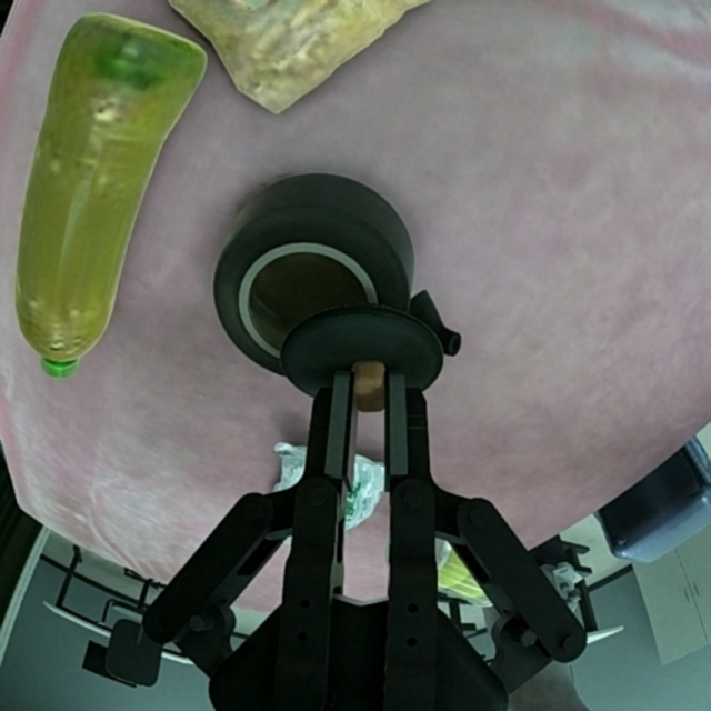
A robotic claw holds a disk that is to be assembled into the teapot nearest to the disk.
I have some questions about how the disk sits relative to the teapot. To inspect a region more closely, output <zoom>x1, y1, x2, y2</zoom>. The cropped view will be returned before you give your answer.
<zoom>200, 160, 530, 490</zoom>
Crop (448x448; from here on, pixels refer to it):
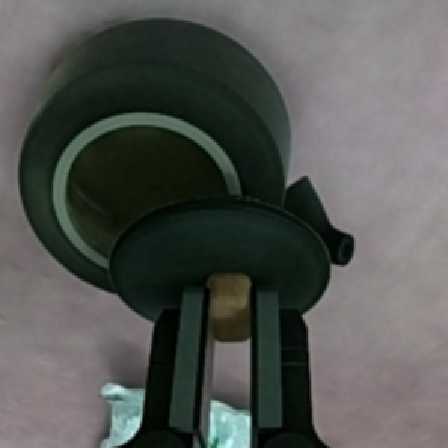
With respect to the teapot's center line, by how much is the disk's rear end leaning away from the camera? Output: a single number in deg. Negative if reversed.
16
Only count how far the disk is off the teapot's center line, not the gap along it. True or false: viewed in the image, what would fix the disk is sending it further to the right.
False
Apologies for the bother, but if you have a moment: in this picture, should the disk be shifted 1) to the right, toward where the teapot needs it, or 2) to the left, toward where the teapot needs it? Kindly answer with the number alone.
2
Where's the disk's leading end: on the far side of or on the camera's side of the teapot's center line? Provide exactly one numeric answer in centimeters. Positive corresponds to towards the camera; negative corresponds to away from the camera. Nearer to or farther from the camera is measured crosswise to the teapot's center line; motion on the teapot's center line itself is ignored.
-0.28
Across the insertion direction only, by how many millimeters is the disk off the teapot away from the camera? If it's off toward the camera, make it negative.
+2.8 mm
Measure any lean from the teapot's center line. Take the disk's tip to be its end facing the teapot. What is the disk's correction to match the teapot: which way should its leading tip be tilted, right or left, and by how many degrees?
Right, 2 degrees
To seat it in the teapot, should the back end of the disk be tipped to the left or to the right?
left
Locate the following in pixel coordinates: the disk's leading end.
[219, 245]
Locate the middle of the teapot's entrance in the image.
[145, 204]
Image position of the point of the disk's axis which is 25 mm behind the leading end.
[218, 320]
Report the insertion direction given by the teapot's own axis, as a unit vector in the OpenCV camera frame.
[0.02, -0.59, 0.80]
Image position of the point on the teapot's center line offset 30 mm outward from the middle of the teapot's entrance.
[129, 262]
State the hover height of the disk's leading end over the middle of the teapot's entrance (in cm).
1.27 cm
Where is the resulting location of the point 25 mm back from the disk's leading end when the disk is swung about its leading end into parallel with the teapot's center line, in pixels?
[219, 302]
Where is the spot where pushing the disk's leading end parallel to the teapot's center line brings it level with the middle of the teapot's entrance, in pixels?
[220, 221]
